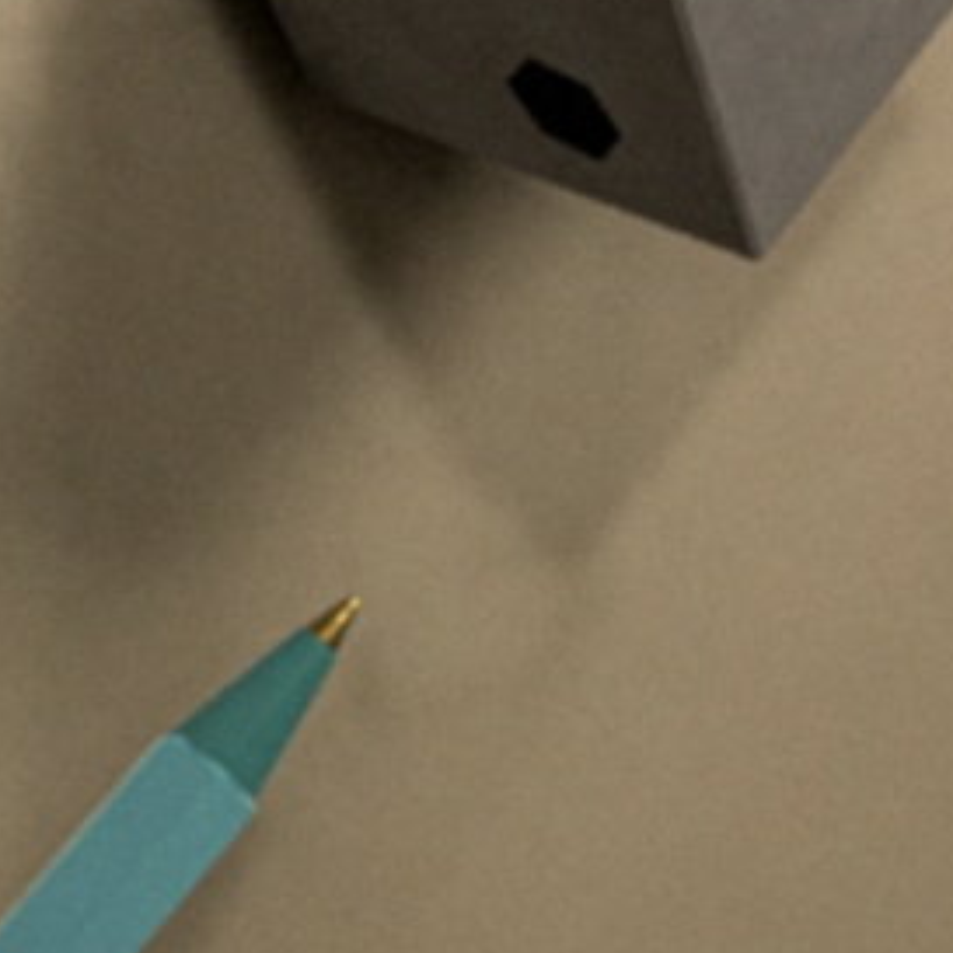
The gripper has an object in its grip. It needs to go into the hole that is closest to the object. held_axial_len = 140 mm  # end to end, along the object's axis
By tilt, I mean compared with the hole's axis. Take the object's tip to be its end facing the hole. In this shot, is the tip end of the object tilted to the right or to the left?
It's tilted to the right.
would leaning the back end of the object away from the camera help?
no
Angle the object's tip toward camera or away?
away
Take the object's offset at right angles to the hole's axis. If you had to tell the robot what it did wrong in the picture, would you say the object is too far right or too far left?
I'd say it's too far right.
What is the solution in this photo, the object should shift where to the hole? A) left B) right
A
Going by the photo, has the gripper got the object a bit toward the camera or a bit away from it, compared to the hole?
A bit away from the camera, 4.3 mm.
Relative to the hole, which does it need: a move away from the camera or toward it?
toward
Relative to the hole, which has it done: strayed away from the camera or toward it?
away
